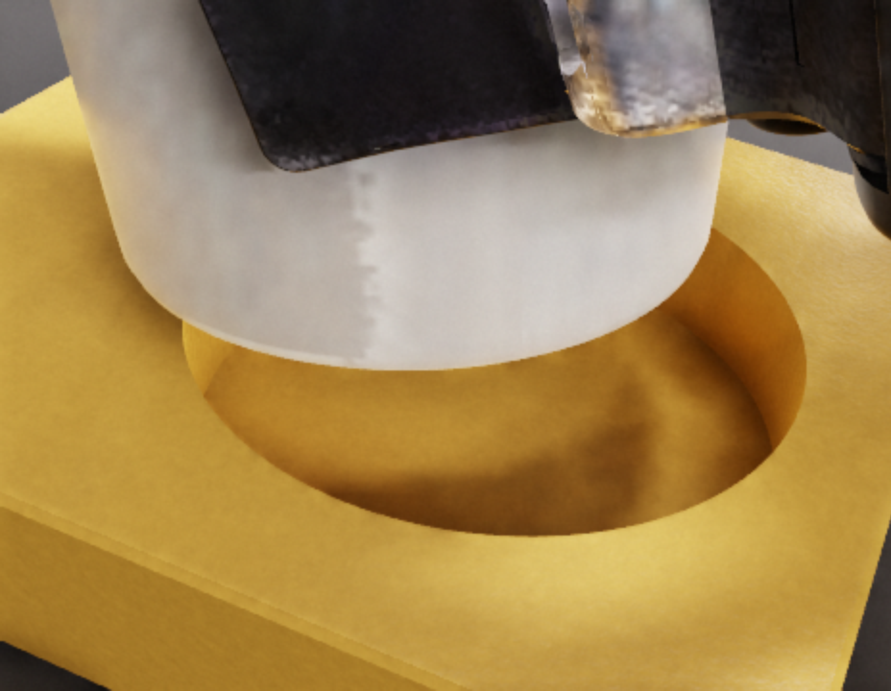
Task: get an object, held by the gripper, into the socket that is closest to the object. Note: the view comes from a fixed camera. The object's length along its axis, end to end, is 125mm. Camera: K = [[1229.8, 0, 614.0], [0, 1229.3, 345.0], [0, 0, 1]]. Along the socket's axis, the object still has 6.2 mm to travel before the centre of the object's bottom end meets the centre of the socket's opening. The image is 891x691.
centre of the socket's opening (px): x=504, y=312
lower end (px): x=424, y=221
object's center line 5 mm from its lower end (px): x=422, y=185
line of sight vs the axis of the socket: 52 degrees
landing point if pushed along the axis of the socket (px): x=422, y=261
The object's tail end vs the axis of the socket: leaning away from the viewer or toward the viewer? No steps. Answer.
away
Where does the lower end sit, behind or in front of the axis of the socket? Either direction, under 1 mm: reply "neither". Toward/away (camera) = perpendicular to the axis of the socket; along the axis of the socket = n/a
behind
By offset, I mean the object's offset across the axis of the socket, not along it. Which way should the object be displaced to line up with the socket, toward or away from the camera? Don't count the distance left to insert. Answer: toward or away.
toward
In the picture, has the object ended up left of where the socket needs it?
Yes
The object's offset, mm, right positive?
-10.8 mm
